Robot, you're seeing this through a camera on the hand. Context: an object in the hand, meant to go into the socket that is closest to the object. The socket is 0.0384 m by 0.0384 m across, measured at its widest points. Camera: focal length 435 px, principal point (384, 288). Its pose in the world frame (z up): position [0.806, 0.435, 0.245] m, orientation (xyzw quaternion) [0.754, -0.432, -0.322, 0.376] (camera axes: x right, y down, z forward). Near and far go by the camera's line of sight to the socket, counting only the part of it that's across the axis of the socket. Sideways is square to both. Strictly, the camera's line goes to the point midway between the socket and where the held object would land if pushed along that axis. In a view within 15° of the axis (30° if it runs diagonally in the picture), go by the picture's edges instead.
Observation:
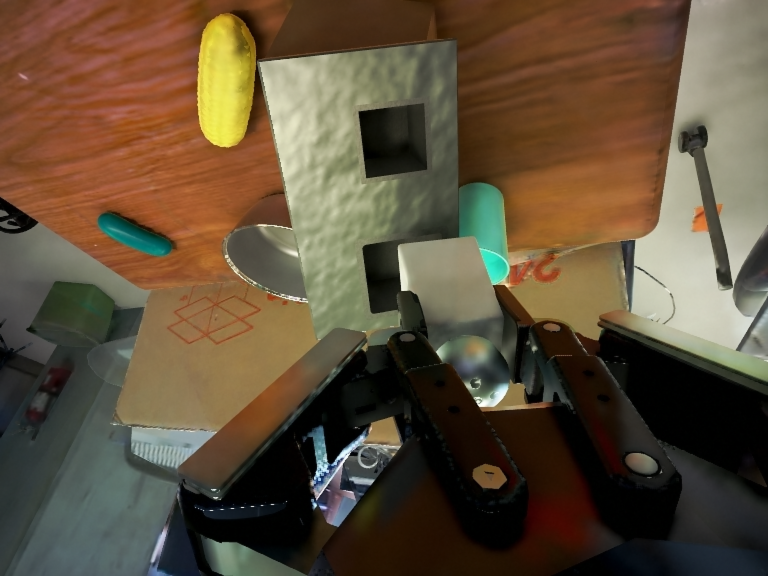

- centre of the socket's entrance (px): (405, 274)
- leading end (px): (437, 272)
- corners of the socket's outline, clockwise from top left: (361, 245), (441, 232), (443, 301), (370, 314)
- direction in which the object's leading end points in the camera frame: [-0.05, -0.53, 0.84]
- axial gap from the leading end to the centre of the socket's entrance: 1.3 cm
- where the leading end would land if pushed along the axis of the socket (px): (430, 261)
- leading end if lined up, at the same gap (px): (410, 287)

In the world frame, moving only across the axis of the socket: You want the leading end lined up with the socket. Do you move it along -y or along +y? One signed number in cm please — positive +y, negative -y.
0.8

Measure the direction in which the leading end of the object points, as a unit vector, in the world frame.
[-0.49, -0.01, -0.87]

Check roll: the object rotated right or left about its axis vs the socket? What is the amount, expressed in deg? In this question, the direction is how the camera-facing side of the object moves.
0°

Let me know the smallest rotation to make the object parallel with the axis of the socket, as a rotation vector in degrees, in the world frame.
[4, 6, -2]

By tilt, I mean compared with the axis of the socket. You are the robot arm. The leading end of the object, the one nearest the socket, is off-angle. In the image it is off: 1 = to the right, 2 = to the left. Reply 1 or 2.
1

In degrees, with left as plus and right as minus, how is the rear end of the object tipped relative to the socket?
+8°

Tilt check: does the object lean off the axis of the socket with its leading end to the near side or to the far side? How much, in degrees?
0°

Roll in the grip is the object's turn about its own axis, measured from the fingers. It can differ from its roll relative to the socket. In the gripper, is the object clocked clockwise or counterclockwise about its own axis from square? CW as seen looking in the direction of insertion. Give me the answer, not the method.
counterclockwise

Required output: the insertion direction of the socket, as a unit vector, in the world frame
[-0.58, 0.07, -0.81]
